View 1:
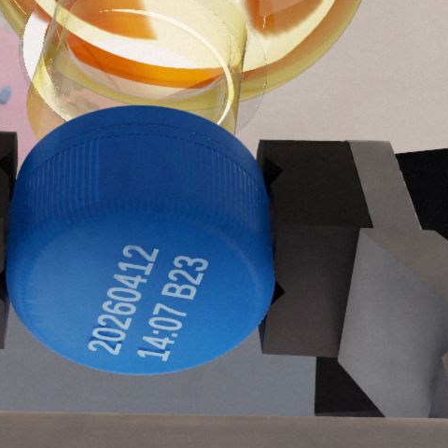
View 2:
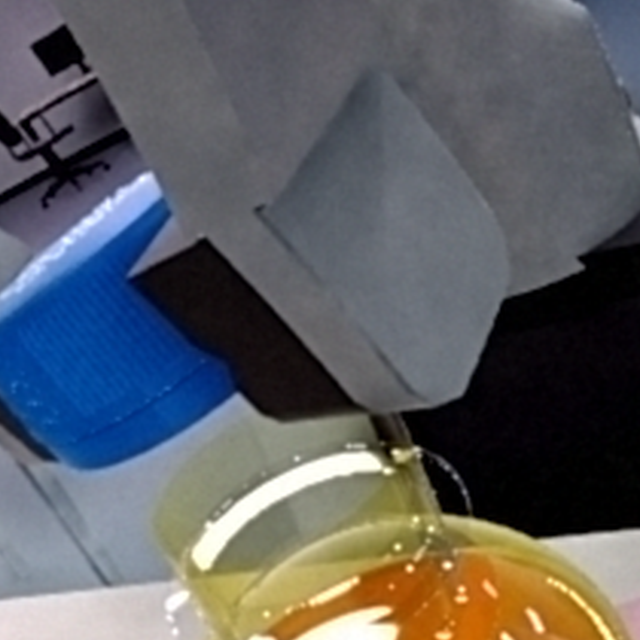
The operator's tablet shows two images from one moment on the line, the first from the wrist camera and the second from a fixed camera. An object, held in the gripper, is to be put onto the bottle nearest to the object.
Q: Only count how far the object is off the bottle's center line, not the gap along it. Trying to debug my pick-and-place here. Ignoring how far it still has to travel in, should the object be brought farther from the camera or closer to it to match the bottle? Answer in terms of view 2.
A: Closer
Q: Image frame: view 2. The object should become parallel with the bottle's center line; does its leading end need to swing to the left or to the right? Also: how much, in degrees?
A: 8° left
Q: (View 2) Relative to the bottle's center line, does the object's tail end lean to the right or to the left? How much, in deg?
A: 8° left
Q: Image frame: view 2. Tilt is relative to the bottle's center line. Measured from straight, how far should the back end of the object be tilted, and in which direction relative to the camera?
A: 5°, toward the camera
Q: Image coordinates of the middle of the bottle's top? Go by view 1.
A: [137, 85]
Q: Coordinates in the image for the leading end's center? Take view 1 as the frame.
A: [140, 196]
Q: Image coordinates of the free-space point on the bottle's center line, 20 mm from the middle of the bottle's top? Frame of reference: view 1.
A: [110, 210]
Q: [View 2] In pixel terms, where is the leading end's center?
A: [189, 366]
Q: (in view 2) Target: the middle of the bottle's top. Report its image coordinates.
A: [299, 520]
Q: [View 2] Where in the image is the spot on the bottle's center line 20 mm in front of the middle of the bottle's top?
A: [201, 340]
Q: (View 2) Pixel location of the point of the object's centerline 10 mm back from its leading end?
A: [116, 278]
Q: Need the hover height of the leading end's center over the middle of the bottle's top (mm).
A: 17.6
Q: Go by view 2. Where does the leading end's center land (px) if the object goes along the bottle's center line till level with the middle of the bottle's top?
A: [275, 519]
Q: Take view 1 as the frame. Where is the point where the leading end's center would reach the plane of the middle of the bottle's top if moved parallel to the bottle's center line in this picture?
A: [161, 87]
